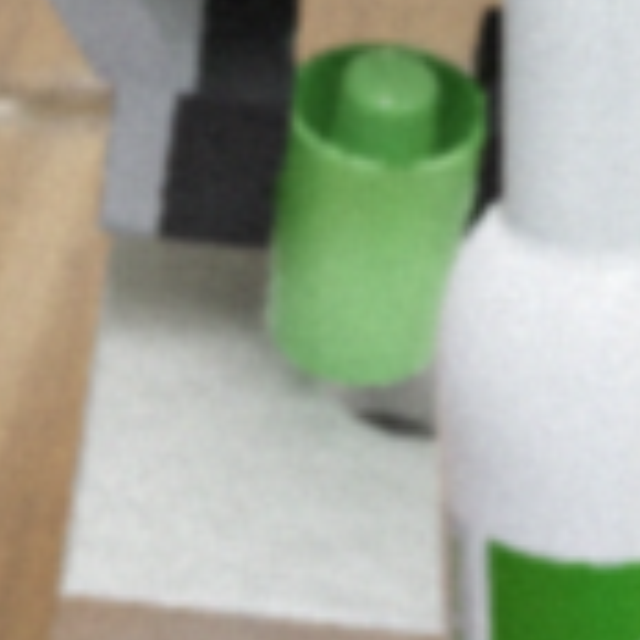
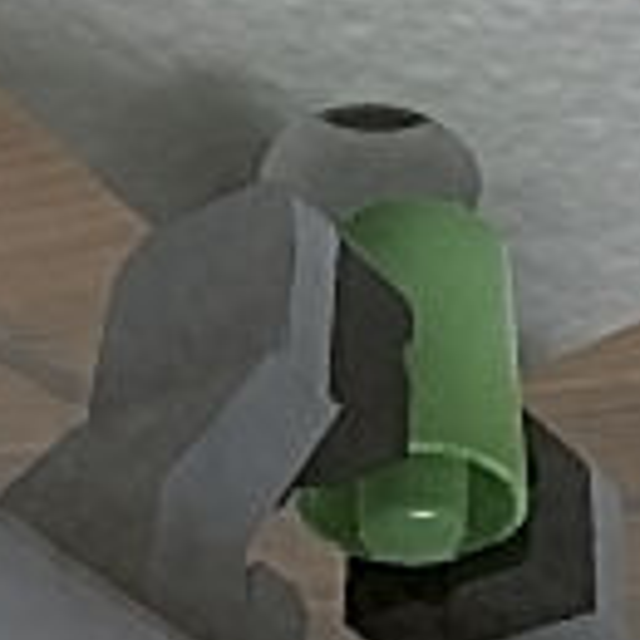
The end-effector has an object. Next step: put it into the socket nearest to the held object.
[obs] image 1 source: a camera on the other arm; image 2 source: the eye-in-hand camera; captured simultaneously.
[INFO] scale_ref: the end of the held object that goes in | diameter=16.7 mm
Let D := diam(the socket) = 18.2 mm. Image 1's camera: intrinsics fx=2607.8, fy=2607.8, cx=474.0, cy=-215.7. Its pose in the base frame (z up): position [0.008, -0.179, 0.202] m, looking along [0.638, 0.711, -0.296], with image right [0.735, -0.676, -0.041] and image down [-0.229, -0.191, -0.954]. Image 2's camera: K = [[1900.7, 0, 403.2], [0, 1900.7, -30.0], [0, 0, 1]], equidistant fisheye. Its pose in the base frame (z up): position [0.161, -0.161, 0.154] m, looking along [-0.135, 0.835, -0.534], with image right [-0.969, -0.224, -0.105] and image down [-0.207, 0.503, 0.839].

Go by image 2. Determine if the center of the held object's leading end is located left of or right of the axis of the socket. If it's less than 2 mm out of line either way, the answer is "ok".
right
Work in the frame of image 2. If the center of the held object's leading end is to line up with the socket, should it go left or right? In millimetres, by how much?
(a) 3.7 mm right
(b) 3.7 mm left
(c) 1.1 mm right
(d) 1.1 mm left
b
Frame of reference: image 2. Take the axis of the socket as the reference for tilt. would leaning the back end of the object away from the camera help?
no
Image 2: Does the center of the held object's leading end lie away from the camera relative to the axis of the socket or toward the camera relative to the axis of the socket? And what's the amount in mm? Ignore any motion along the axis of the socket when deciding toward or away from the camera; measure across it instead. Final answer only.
4.5 mm away
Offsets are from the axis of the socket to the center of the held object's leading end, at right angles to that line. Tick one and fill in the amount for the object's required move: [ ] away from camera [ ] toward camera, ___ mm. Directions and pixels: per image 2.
Toward camera, 4.5 mm
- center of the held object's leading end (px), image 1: (355, 324)
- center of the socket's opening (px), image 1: (414, 360)
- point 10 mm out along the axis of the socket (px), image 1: (434, 277)
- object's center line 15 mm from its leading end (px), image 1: (375, 190)
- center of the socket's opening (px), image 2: (370, 185)
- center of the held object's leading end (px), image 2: (413, 258)
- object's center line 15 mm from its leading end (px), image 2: (412, 407)
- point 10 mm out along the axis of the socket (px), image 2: (367, 275)
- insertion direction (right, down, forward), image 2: [0.01, -0.62, 0.79]
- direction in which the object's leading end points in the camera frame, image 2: [0.01, -0.67, 0.74]
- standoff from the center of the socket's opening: 3.8 mm
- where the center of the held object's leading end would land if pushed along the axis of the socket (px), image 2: (414, 224)
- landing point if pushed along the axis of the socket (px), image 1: (348, 355)
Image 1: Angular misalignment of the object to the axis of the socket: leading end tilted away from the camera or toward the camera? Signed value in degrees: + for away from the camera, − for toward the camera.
-1
